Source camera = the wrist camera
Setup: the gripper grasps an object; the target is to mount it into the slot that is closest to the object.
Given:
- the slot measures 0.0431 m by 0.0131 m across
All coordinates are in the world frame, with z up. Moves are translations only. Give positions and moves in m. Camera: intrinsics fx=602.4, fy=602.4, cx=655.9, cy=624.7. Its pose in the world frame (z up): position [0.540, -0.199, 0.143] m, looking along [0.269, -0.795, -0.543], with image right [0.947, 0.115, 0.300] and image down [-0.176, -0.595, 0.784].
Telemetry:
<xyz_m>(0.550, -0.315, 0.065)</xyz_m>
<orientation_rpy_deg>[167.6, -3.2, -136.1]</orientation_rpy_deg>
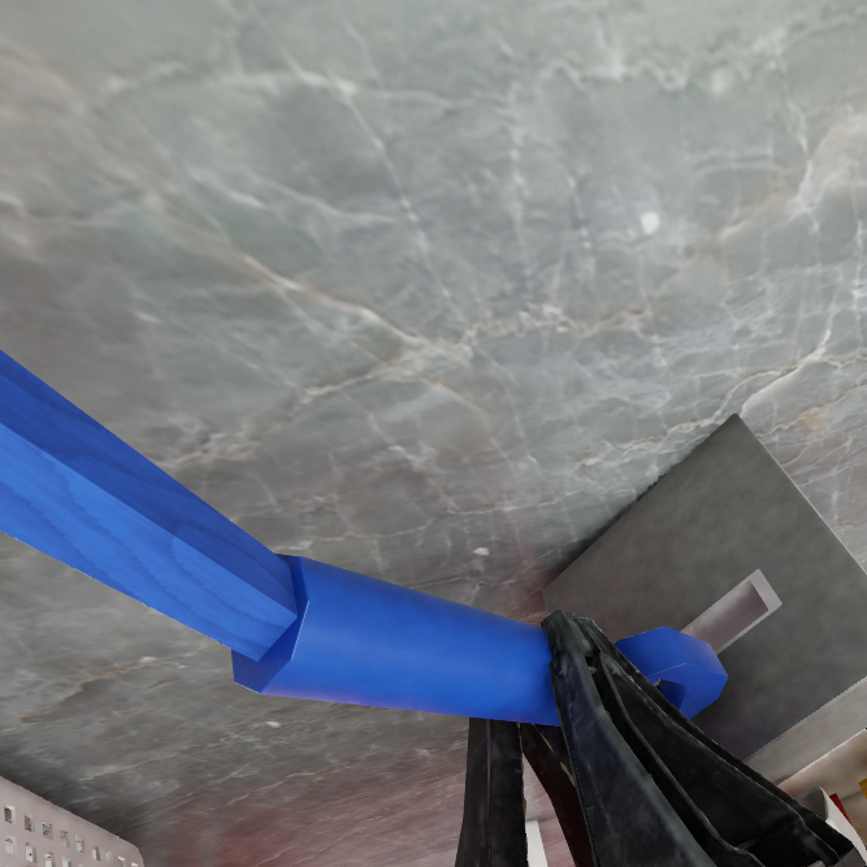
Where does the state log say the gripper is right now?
(0.550, -0.315, 0.065)
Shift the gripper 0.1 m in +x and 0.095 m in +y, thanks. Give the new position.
(0.650, -0.220, 0.065)
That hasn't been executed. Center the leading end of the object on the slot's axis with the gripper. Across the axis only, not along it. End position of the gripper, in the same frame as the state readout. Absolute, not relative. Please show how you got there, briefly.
Now at (0.550, -0.315, 0.065)
Move by (0.010, 0.010, -0.018)
x: 0.550 + 0.010 = 0.560
y: -0.315 + 0.010 = -0.305
z: 0.065 - 0.018 = 0.047
So: (0.560, -0.305, 0.047)
